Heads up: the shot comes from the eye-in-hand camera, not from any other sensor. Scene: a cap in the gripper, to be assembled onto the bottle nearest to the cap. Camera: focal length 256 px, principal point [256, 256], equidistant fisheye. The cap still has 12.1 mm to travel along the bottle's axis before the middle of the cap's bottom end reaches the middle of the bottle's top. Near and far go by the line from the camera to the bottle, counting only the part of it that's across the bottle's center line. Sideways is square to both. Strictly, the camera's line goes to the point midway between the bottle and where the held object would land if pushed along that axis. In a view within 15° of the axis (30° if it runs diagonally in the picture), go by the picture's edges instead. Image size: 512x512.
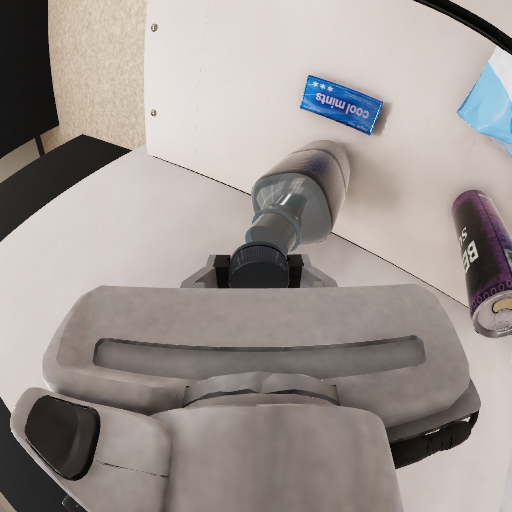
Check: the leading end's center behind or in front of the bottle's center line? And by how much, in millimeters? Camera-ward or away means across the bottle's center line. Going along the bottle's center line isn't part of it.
6.6 mm behind
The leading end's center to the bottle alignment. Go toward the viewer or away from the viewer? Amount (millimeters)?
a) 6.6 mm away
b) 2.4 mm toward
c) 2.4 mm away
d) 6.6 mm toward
d
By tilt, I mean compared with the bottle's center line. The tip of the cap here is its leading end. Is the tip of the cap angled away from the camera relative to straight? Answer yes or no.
yes
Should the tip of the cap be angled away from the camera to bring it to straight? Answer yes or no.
no
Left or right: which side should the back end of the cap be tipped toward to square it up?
Left
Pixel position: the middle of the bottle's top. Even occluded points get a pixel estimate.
[265, 245]
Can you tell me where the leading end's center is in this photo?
[258, 264]
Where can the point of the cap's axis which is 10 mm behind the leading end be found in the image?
[258, 274]
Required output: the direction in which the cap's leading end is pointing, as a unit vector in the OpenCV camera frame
[0.00, -0.63, 0.77]
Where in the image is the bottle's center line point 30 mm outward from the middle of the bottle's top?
[244, 274]
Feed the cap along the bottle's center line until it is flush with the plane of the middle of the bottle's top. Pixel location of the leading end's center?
[266, 253]
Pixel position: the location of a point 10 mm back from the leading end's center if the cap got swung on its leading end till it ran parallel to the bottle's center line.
[251, 274]
